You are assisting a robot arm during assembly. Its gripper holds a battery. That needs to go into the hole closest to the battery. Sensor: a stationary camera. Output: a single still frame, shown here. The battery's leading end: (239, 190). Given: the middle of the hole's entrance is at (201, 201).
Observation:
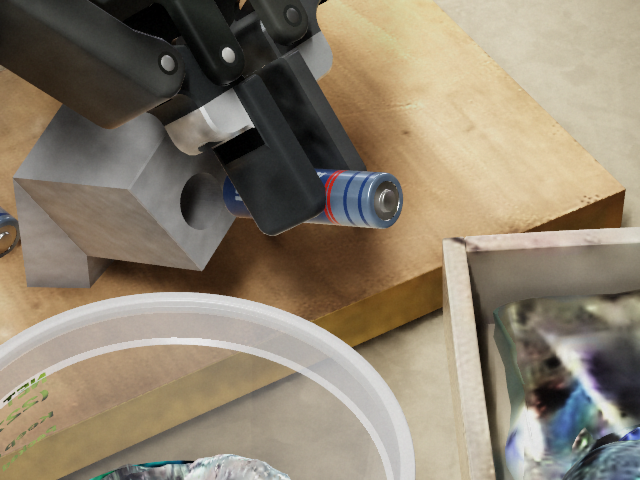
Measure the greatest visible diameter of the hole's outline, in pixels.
58 px
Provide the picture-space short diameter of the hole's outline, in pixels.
42 px
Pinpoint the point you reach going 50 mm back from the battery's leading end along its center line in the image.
(388, 201)
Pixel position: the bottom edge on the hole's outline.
(198, 230)
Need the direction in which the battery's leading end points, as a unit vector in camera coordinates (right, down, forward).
[-0.75, -0.06, 0.66]
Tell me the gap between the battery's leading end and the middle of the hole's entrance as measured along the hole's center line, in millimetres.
10.5 mm
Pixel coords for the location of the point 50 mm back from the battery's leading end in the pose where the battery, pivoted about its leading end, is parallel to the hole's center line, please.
(380, 204)
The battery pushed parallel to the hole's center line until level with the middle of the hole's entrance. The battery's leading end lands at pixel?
(212, 188)
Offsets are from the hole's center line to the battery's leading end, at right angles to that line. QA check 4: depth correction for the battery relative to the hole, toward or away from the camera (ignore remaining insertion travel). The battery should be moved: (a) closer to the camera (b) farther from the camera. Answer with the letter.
a
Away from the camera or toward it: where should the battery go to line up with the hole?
Toward it
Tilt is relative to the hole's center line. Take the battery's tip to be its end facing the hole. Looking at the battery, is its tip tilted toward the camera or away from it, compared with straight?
toward
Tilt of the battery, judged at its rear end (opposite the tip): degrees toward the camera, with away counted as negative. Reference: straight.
-3.4°
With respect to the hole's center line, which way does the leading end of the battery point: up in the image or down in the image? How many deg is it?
down, 1.3°
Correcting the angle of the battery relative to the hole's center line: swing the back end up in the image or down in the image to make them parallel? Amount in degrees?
down, 1.3°
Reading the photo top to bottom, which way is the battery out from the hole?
Toward the top
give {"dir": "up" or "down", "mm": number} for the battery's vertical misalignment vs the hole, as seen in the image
{"dir": "up", "mm": 3.7}
